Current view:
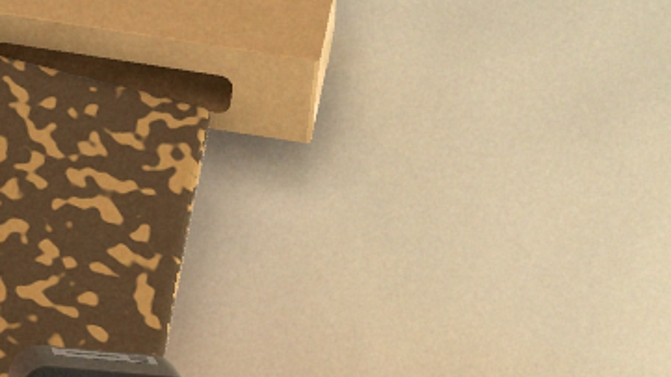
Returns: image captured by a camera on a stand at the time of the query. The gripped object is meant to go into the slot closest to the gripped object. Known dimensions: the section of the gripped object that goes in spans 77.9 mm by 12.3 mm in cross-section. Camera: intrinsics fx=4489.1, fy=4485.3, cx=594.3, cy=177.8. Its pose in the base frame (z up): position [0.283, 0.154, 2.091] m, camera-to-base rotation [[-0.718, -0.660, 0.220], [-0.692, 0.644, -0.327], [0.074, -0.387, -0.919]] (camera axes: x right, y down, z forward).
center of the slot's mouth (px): (92, 74)
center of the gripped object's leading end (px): (76, 82)
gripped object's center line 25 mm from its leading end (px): (60, 154)
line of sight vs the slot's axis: 40°
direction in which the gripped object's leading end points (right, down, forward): [0.12, -0.81, 0.57]
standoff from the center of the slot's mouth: 5.0 mm
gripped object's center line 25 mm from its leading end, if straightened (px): (61, 137)
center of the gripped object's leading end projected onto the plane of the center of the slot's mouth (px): (79, 71)

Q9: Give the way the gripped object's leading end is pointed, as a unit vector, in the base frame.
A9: [0.58, -0.79, -0.21]

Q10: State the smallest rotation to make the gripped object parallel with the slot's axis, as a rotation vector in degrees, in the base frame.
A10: [12, 9, 0]

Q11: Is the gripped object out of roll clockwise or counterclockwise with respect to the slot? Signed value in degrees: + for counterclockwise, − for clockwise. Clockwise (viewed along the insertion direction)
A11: -9

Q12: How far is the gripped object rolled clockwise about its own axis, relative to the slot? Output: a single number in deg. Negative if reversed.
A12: +9

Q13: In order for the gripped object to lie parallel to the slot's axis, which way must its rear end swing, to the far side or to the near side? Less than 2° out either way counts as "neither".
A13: near side

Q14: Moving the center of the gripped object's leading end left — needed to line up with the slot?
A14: no

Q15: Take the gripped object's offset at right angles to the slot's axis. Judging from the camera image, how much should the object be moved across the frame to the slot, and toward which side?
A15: 3.8 mm toward the right
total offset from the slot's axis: 3.8 mm
